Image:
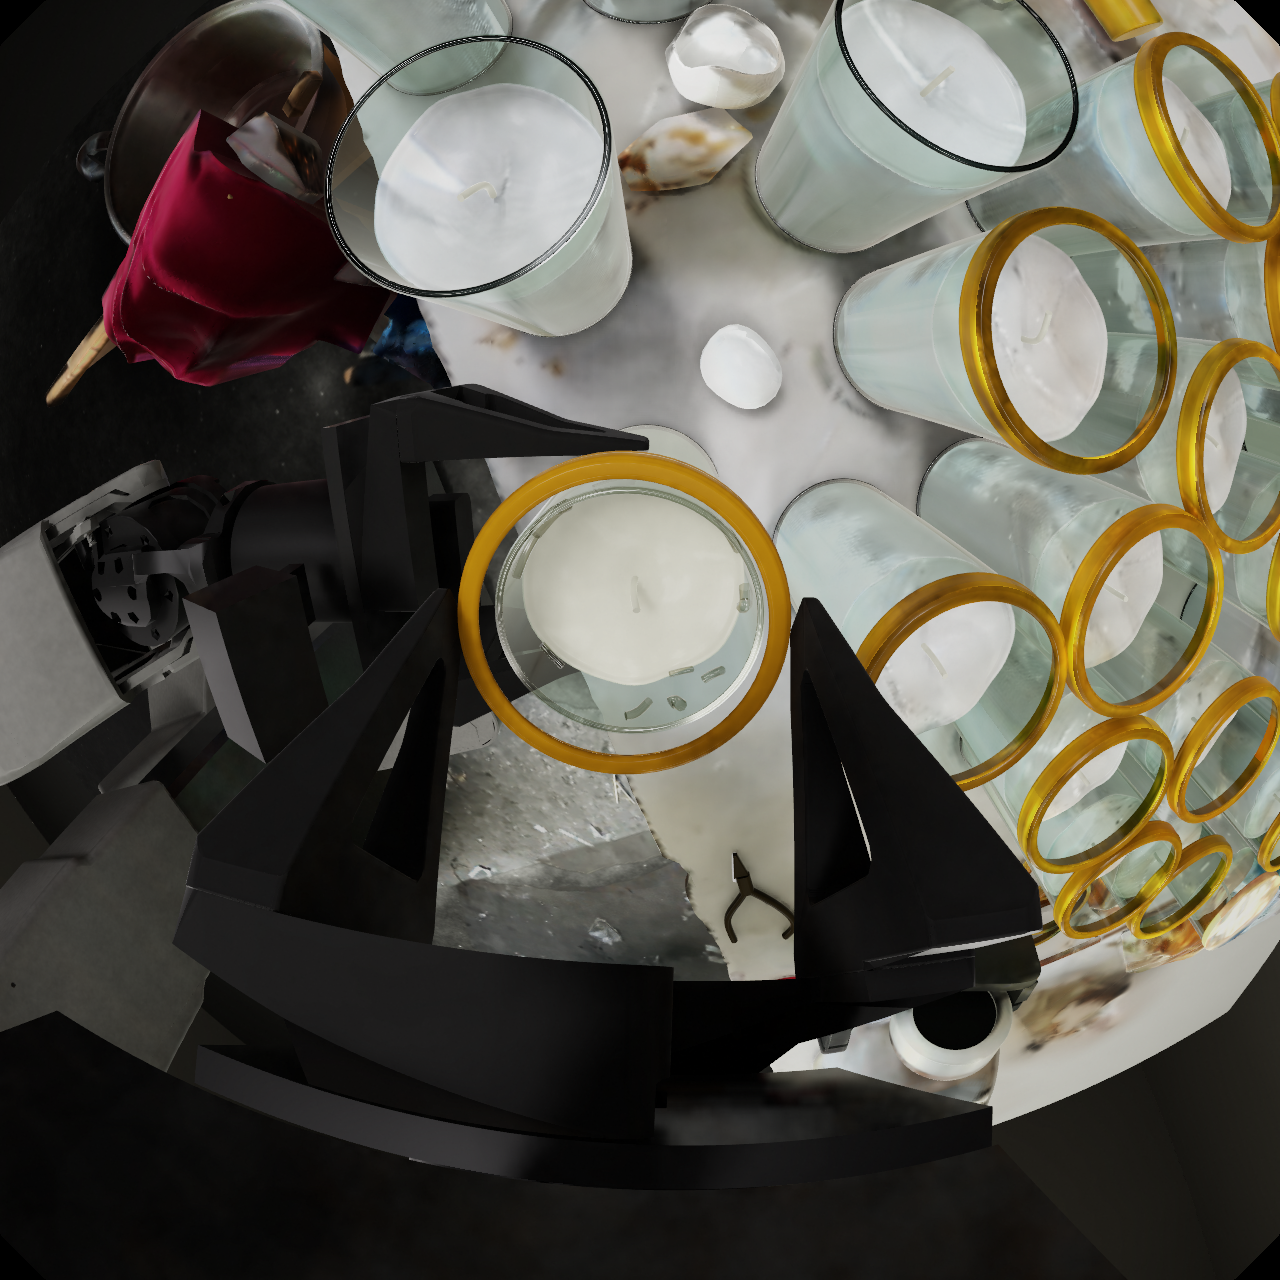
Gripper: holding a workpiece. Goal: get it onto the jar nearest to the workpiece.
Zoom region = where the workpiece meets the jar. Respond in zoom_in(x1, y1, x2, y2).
zoom_in(420, 330, 1040, 950)
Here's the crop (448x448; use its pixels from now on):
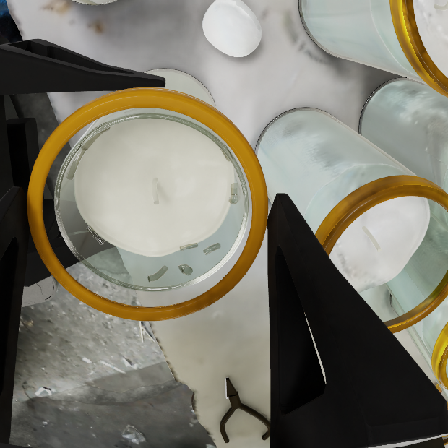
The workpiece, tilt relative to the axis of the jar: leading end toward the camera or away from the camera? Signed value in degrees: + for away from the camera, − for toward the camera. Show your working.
If it were straight, the workpiece would be seen about 24° from end-on
It's seen about 17° from end-on
Its rear end leans 24 - 17 = 7° toward the camera, so its leading end points away from the camera
Final answer: 7
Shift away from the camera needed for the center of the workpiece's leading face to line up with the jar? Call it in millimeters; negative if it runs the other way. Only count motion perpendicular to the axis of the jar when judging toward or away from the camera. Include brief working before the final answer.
Leading end at (147, 207), jar at (150, 211)
Gap along the axis ≈ 12.1 mm
Pushed straight on, it lands at (149, 193)
Its miss has a component of 17.5 px toward the camera
Scale that way ≈ 2.64 px/mm
Offset = 17.5 / 2.64 = 6.6 mm
Final answer: 6.6
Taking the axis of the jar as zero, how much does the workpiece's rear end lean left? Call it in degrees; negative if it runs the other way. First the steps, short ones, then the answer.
Leading end at (147, 207)
10 mm back along its center line: (145, 217)
If it were straight, that would be at (145, 221)
The difference has a component of 0.1 px right
At about 3.36 px/mm, that's 0.1 / 3.36 = 0.0 mm
Its rear end leans asin(0.0 / 10) = 0° that way
Final answer: 0
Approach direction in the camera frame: [0.05, -0.44, 0.90]
